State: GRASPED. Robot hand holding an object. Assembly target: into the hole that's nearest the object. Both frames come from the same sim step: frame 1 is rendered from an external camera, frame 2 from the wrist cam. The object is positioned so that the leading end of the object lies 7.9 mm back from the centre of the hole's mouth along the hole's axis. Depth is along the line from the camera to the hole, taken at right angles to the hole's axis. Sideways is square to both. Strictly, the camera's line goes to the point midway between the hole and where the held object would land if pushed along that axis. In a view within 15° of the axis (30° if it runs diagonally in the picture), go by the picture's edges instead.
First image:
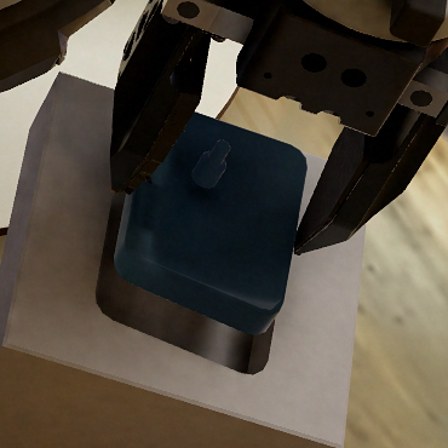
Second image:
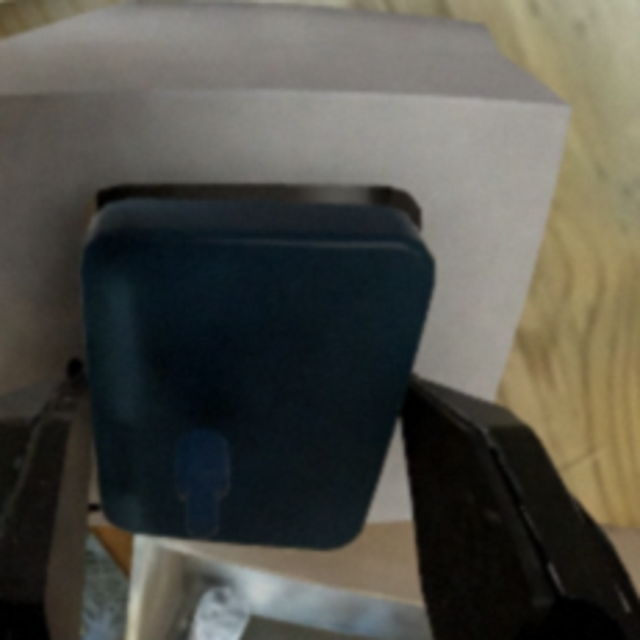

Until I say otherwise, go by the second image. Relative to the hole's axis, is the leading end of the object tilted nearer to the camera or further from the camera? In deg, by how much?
Further, 3°
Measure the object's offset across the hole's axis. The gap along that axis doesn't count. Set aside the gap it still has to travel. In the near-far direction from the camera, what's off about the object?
It's too near the camera.
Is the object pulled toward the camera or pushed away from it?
pulled
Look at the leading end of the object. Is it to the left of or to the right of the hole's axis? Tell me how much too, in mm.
Left, 1 mm
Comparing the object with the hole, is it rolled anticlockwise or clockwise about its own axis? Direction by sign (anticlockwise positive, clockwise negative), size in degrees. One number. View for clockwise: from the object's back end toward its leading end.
-1
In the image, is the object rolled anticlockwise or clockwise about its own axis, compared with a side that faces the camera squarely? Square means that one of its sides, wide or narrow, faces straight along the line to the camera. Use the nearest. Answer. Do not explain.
Clockwise
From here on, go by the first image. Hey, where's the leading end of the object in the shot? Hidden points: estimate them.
[205, 228]
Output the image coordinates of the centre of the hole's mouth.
[196, 254]
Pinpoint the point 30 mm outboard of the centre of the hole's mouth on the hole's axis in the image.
[236, 194]
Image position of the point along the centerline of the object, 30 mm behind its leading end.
[245, 162]
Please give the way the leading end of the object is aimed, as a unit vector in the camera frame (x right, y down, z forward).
[-0.35, 0.58, 0.74]
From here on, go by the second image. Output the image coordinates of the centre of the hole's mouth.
[247, 362]
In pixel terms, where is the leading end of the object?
[245, 378]
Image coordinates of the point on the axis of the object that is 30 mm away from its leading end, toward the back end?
[258, 527]
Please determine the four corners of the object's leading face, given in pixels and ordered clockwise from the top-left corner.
[86, 196], [423, 205], [358, 504], [106, 502]
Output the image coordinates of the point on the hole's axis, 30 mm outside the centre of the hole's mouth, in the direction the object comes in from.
[260, 502]
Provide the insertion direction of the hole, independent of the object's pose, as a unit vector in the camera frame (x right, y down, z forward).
[0.03, -0.55, 0.83]
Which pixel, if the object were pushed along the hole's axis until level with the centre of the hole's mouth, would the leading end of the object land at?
[243, 346]
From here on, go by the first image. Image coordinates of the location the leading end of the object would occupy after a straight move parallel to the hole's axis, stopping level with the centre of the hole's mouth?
[195, 243]
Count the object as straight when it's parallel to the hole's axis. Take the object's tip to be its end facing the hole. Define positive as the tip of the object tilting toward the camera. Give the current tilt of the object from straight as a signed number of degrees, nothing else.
3
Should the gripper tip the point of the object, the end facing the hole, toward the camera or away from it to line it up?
Away from it
